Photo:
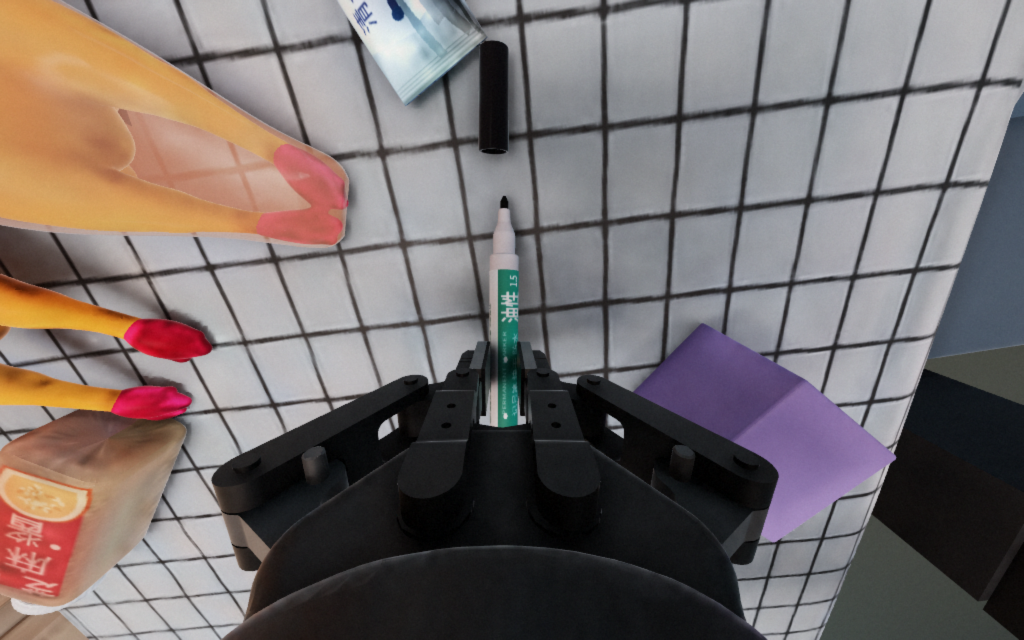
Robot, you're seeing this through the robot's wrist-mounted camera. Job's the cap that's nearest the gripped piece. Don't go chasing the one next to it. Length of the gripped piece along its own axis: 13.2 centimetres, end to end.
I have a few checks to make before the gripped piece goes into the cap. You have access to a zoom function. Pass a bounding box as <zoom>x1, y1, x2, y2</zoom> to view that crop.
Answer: <zoom>430, 110, 560, 240</zoom>
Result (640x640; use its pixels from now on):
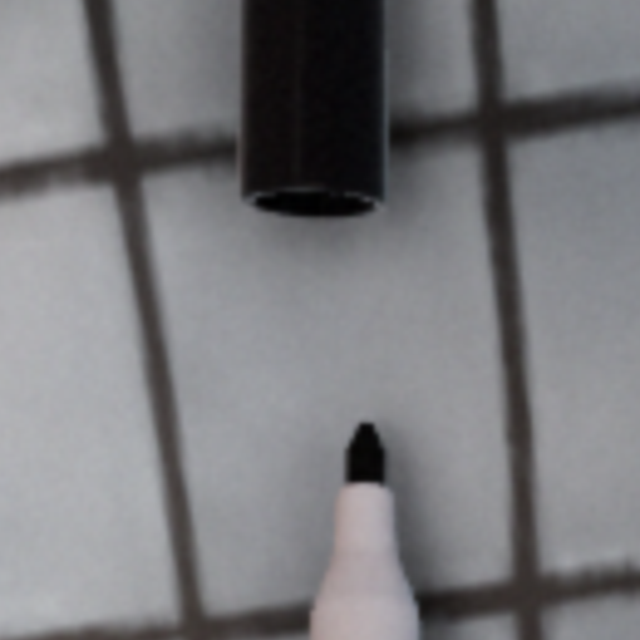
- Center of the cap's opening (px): (314, 204)
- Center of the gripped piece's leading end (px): (365, 424)
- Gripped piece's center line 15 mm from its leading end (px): (365, 565)
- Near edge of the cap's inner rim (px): (313, 192)
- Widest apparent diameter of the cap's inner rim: 117 px
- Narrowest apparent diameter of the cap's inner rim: 23 px
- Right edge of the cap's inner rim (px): (373, 206)
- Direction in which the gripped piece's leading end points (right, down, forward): [0.00, -1.00, -0.02]
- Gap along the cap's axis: 20.3 mm
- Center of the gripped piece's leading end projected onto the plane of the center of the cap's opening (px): (368, 209)
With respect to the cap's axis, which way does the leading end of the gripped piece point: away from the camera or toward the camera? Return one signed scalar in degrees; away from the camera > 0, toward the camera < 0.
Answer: 19
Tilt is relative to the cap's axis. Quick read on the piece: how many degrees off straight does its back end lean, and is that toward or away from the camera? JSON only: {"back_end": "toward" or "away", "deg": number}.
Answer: {"back_end": "toward", "deg": 19}
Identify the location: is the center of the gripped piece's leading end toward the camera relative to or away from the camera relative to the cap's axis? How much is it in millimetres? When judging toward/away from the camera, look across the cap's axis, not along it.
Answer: Hard to tell from this view: probably between 0.0 mm and 11.0 mm away. A closer look or another angle would help.
